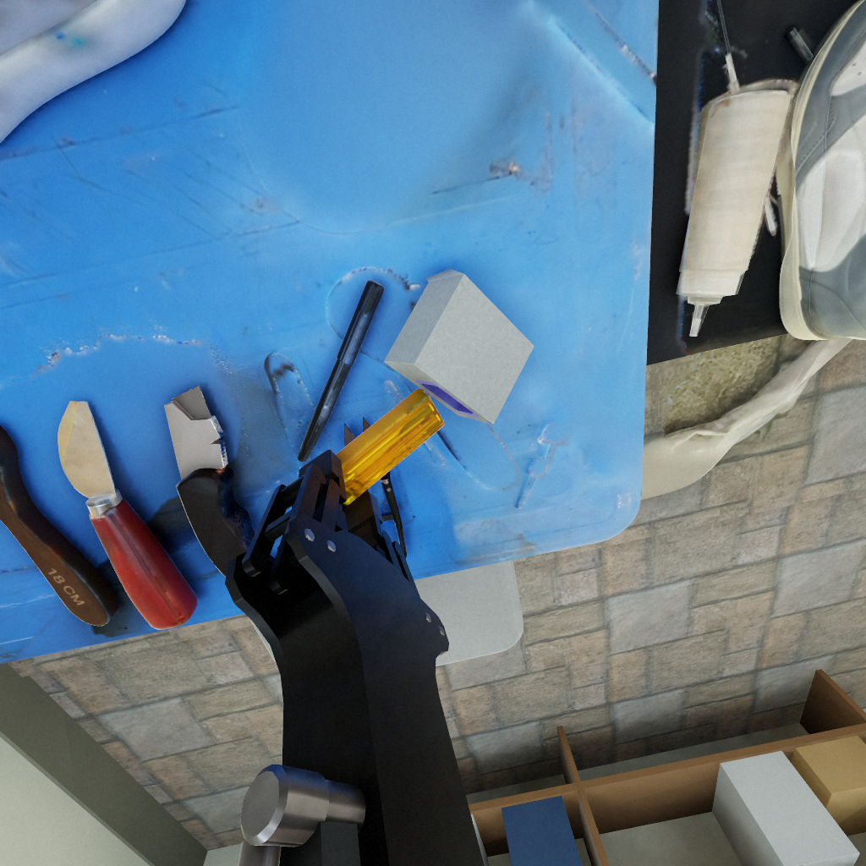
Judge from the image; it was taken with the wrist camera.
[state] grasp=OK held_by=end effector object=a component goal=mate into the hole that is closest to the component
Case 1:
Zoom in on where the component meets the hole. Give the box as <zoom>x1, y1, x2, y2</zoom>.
<zoom>290, 310, 520, 540</zoom>
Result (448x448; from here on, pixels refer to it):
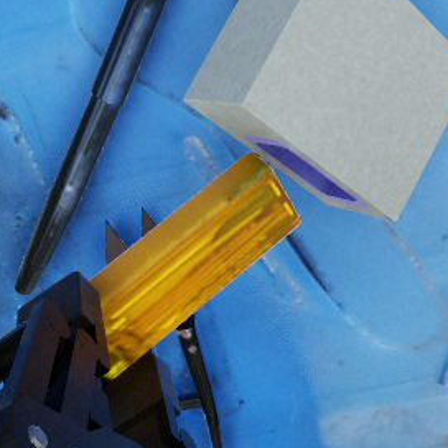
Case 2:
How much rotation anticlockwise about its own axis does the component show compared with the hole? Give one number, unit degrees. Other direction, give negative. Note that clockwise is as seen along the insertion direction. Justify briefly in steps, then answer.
Across its leading end, its midline runs from x=261, y=156 to x=294, y=214
Matched to the hole, that would run from x=256, y=152 to x=299, y=218
So it's rolled about 13° clockwise
=> -13
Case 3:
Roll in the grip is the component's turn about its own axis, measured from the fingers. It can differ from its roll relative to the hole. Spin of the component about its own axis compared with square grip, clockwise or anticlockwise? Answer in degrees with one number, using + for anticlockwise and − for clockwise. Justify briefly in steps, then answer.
Across its leading end, its midline runs from x=261, y=156 to x=294, y=214
Square in the fingers, that would run from x=258, y=153 to x=297, y=216
So it's rolled about 8° clockwise
=> -8
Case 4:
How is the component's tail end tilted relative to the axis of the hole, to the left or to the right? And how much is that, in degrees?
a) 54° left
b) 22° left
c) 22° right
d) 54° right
b
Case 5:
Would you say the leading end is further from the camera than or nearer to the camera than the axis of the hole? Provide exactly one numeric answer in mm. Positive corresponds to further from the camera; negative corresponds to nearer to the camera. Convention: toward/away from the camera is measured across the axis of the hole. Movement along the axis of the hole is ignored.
-0.8
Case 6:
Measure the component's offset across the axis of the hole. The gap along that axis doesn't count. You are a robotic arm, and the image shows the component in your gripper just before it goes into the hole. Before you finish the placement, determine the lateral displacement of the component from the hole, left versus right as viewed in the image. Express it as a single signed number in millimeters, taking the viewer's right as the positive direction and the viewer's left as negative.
-4.9 mm
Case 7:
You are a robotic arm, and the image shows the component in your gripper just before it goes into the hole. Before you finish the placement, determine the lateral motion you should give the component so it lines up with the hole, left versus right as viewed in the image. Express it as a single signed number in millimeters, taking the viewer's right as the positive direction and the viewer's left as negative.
+4.9 mm
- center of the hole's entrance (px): x=307, y=172
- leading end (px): x=278, y=186
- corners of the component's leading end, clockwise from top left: x=250, y=147, x=271, y=164, x=305, y=223, x=284, y=205
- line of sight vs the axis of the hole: 78°
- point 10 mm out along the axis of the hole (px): x=289, y=205
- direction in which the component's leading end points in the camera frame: [0.76, -0.63, 0.14]
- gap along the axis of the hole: 7.0 mm
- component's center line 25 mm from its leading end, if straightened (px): x=232, y=270
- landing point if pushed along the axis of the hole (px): x=290, y=163
